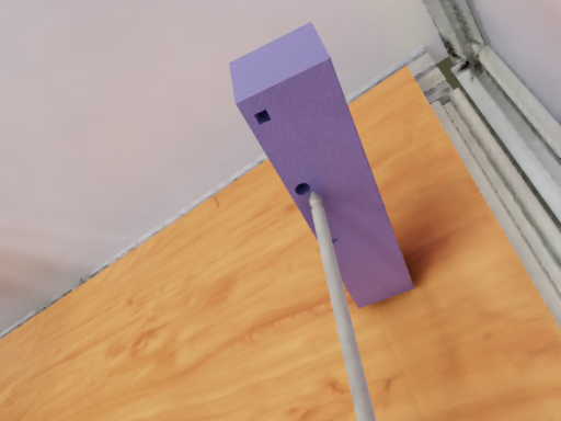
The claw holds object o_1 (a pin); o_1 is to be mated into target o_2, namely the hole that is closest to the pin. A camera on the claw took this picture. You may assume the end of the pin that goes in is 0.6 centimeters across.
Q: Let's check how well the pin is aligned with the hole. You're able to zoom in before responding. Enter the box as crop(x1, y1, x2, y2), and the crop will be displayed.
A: crop(250, 150, 360, 260)
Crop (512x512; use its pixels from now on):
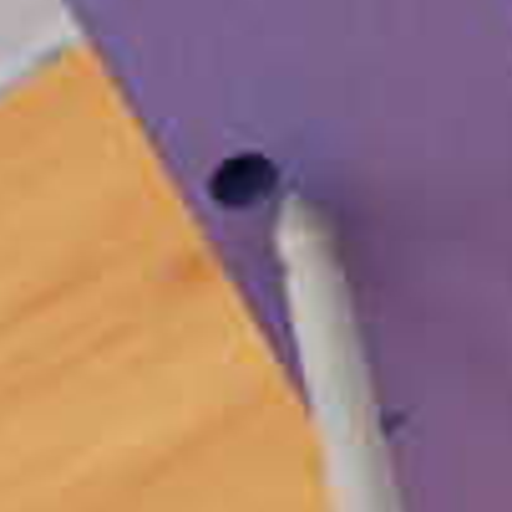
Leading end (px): (296, 198)

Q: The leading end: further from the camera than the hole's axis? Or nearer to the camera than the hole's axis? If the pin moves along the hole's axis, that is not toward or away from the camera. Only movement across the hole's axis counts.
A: Further

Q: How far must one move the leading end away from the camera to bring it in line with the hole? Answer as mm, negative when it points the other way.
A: -4.4
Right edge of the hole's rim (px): (279, 170)
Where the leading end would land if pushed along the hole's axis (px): (295, 197)
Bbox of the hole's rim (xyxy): [209, 153, 279, 208]
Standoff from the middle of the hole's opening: 0.2 mm
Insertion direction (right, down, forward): [-0.15, -0.70, 0.70]
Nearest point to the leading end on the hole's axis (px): (245, 182)
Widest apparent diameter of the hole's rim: 72 px
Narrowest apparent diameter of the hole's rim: 53 px
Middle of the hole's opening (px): (244, 181)

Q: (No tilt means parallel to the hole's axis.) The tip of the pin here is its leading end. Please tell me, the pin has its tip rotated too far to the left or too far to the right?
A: Too far to the right.

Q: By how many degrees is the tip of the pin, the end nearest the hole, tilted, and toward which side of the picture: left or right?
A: 2.9° to the right

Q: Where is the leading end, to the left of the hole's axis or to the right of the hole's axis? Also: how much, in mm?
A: Right, 4.7 mm

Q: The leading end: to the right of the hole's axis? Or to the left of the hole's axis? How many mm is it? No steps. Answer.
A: Right, 4.7 mm
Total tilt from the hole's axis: 3.2 degrees
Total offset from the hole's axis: 6.4 mm
